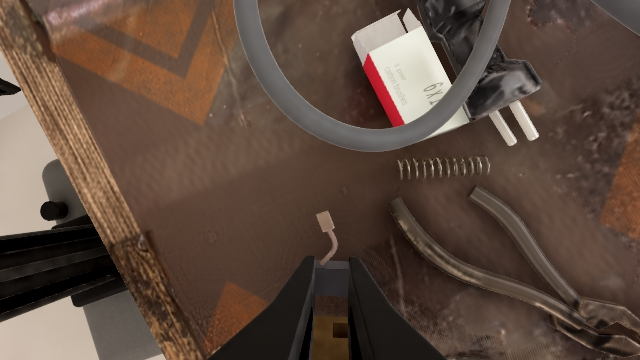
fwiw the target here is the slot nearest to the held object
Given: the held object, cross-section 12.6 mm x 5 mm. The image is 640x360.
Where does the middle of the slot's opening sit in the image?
(353, 330)

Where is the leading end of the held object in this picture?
(331, 292)

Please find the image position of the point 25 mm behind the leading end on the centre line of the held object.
(330, 221)

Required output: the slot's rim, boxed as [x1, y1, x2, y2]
[332, 322, 374, 339]

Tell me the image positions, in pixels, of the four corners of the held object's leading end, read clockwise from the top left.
(314, 286), (351, 288), (350, 297), (311, 295)

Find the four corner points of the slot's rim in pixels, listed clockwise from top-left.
(333, 322), (372, 323), (374, 339), (332, 337)

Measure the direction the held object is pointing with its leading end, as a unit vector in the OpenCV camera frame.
[0.02, 0.96, 0.29]

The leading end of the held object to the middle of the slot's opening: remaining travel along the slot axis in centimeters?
2.41 cm

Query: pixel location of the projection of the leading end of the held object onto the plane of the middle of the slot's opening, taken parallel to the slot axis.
(331, 348)

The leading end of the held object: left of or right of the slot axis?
left

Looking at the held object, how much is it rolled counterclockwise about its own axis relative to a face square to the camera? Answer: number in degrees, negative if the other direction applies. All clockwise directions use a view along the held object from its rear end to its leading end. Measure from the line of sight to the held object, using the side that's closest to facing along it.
-6

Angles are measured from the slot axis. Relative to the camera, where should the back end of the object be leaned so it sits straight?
Toward the camera

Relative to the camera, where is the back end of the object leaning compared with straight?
Away from the camera

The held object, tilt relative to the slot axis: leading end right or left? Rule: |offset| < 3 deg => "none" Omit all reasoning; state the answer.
none

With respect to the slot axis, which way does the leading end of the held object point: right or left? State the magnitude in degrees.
right, 1 deg

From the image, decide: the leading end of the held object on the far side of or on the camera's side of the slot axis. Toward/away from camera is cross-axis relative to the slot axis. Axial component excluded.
camera's side

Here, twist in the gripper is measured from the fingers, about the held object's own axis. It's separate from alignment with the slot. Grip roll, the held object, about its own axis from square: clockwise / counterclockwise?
clockwise

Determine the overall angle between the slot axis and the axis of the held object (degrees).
4 deg
